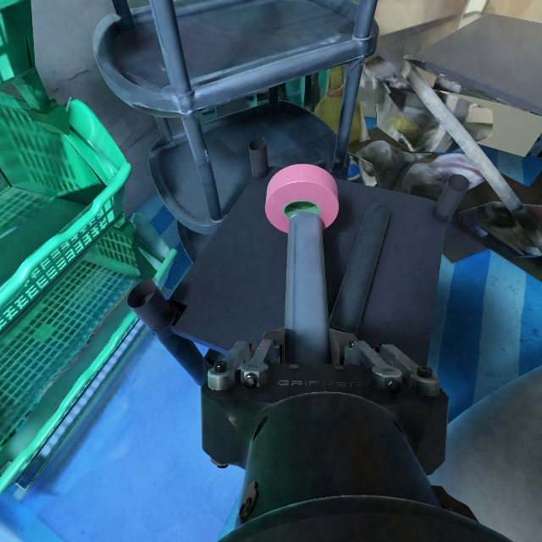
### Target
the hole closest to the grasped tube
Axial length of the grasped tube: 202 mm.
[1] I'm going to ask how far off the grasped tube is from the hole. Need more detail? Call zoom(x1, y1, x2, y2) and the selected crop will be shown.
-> zoom(250, 200, 400, 350)
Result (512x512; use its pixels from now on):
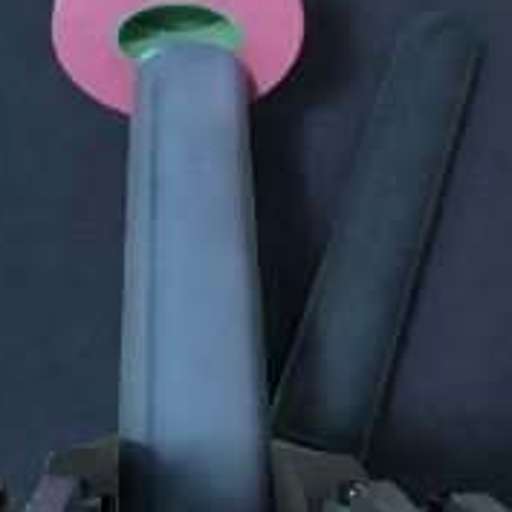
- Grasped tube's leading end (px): [187, 74]
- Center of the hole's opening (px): [176, 38]
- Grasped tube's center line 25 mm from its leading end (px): [188, 127]
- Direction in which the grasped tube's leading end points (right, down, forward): [0.07, -0.72, 0.69]
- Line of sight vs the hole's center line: 43°
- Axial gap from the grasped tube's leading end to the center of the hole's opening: 4.5 mm
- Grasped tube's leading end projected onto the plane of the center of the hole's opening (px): [187, 63]
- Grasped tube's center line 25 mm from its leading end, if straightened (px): [187, 136]
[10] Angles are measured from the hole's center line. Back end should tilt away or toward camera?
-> away
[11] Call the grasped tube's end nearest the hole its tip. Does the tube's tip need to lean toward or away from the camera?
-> It needs to lean toward the camera.
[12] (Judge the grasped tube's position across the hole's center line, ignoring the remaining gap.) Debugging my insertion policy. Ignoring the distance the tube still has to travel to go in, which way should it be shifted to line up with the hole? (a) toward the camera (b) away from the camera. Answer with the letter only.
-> a
